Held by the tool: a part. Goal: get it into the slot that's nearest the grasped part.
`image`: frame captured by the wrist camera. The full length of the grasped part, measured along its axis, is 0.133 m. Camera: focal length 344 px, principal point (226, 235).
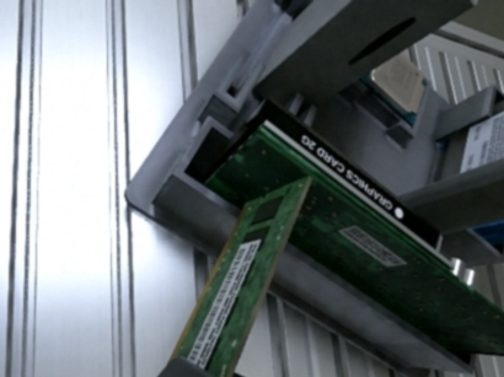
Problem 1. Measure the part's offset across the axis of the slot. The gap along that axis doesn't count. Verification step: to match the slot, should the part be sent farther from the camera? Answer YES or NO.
YES
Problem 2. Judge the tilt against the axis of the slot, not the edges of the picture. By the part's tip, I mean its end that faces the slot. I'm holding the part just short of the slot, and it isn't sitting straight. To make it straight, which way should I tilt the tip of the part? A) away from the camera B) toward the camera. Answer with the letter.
B
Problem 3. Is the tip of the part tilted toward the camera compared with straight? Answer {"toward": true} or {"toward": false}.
{"toward": false}
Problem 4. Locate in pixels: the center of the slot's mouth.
(378, 43)
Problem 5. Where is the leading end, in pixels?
(275, 192)
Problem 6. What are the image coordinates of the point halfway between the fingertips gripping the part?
(185, 372)
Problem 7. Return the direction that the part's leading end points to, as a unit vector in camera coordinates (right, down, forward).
[0.41, -0.82, 0.41]
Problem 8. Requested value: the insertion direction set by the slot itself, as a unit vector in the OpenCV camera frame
[0.42, -0.83, 0.38]
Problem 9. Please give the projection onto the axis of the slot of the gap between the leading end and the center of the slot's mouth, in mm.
92.0 mm
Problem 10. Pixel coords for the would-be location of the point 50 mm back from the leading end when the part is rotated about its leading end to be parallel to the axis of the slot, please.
(205, 341)
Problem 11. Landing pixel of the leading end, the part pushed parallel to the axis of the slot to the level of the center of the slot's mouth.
(356, 20)
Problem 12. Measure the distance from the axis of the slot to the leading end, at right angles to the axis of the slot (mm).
13.7 mm
